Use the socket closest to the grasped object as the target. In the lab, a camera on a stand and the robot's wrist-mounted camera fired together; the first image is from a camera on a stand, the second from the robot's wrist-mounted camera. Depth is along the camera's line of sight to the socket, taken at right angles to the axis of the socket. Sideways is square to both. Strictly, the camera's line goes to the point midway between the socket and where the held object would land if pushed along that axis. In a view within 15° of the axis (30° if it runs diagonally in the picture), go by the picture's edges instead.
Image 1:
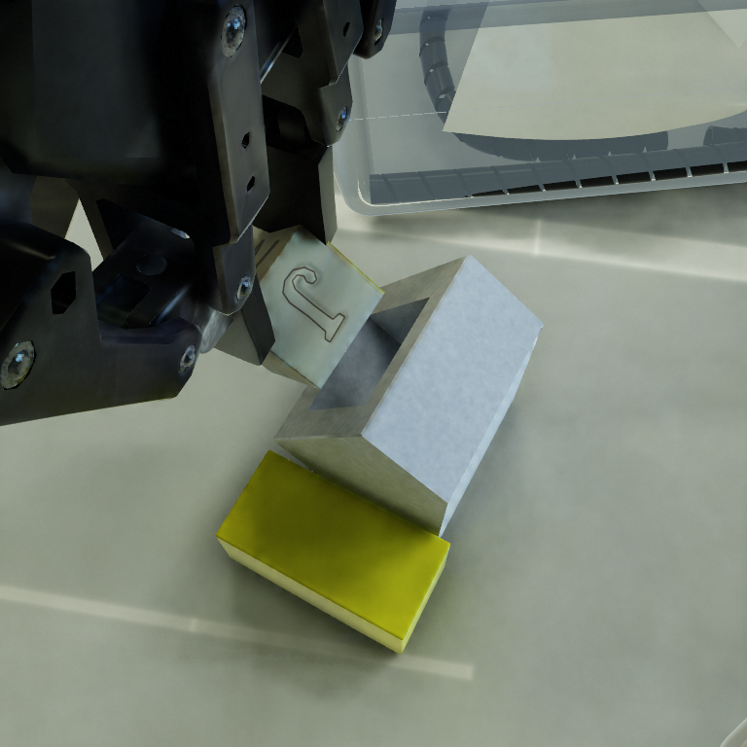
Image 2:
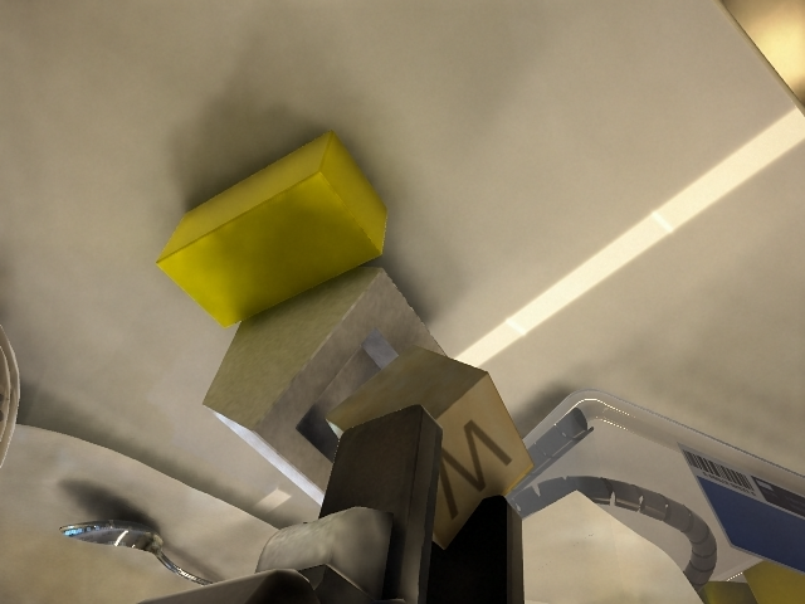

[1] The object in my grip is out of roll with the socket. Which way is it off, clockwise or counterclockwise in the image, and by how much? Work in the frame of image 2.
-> Clockwise, by 9°.
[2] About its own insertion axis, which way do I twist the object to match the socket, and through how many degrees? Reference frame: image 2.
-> Counterclockwise, through 9 degrees.
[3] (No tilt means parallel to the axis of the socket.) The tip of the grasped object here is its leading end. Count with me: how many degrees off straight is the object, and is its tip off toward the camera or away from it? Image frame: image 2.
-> 7 degrees, away from the camera.
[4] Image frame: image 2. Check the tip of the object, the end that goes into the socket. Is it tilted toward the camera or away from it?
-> Away from it
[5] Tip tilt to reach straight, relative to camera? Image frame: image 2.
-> 7° toward the camera.
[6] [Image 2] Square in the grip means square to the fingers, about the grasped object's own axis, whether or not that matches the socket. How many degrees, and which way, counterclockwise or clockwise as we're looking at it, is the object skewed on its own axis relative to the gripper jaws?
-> 10 degrees clockwise
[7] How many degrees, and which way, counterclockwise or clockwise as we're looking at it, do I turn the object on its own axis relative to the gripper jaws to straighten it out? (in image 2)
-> 10 degrees counterclockwise
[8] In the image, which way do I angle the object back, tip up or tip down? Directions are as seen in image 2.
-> Tip down
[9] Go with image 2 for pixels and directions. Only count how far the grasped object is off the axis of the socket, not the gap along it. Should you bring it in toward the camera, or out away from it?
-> Out away from it
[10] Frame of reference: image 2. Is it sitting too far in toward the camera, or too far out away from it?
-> Too far in toward the camera
